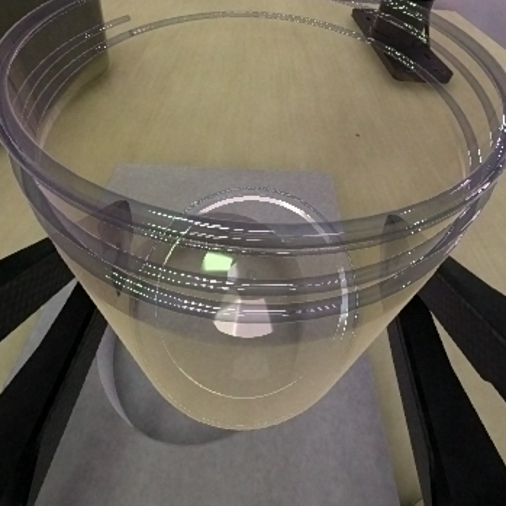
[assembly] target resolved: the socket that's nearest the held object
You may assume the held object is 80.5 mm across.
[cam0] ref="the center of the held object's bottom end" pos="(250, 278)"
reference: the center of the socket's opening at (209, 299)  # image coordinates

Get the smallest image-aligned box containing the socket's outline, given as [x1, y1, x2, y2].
[96, 212, 307, 445]
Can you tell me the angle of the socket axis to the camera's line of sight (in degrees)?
21
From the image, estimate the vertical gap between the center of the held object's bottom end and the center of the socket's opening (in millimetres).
21
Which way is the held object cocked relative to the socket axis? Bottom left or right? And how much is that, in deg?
0°
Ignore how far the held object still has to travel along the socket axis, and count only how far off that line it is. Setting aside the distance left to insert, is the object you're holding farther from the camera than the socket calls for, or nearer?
Nearer
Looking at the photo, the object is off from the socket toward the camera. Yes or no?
Yes
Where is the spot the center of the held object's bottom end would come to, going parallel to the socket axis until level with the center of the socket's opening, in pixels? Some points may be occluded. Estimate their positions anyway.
(248, 301)
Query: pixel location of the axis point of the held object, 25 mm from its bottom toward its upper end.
(253, 245)
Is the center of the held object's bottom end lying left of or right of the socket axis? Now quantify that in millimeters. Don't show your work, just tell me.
16 mm right
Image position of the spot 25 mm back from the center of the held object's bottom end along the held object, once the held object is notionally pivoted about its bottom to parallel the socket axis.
(254, 243)
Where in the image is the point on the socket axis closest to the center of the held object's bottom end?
(207, 276)
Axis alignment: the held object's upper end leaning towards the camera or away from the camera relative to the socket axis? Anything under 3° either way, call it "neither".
neither
